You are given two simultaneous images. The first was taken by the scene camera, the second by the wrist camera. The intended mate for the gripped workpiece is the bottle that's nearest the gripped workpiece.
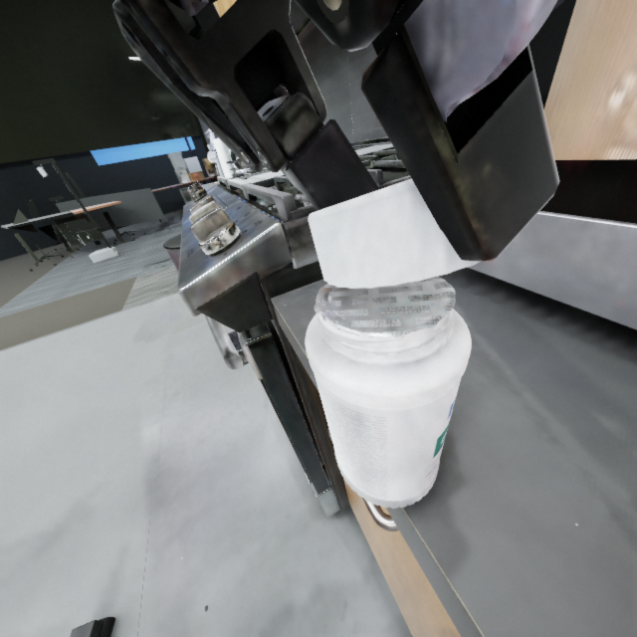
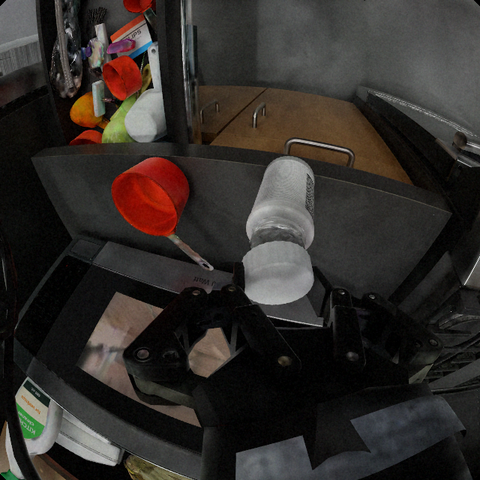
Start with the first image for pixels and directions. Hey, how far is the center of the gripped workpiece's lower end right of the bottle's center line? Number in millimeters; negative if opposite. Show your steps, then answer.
Leading end at [405, 254], bottle at [379, 291]
Gap along the axis ≈ 7.9 mm
Pushed straight on, it lands at [404, 277]
Its miss has a component of 24.2 px right
Scale that way ≈ 3.34 px/mm
Offset = 24.2 / 3.34 = 7.2 mm
Answer: +7.2
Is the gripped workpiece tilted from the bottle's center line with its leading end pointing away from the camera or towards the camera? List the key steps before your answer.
If it were straight, the gripped workpiece would be seen about 67° from end-on
It's seen about 76° from end-on
Its back end leans 76 - 67 = 9° away from the camera, so its leading end points towards the camera
Answer: Towards
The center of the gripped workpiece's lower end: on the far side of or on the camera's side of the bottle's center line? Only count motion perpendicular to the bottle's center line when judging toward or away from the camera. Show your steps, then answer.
The first image: leading end at [405, 254], bottle at [379, 291]
The second image: leading end at [275, 265], bottle at [276, 247]
Let g be the gap along the axis, d the offset away from the first image's camera, and s the offset to the right in the first image
s ≈ 7.2 mm
In the first image it looks 10.9 mm out along the axis: 0.86 g + 0.52 d - 0.03 s = 10.9
In the second image it looks 2.0 mm across the axis (right is positive): 0.78 d - 0.62 s = 2.0
Solving: g = 7.9 mm, d = 8.3 mm
Answer: Far side
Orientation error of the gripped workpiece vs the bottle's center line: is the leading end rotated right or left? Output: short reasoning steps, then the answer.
Leading end at [405, 254]
10 mm back along its center line: [399, 220]
If it were straight, that would be at [406, 220]
The difference has a component of 6.9 px left
At about 3.76 px/mm, that's 6.9 / 3.76 = 1.8 mm
Its back end leans asin(1.8 / 10) = 10° that way, so its leading end points right
Answer: Right
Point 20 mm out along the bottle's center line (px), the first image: [378, 224]
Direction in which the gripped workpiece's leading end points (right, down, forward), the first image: [0.29, 0.87, 0.39]
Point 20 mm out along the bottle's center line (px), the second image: [272, 269]
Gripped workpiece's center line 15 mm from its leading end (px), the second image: [277, 282]
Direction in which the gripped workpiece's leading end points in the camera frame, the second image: [0.01, -0.70, 0.72]
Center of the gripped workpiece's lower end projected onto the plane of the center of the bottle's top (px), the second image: [277, 257]
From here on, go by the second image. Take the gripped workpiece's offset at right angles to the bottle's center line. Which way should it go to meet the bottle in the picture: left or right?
Left
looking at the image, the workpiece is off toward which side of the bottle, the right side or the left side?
the right side
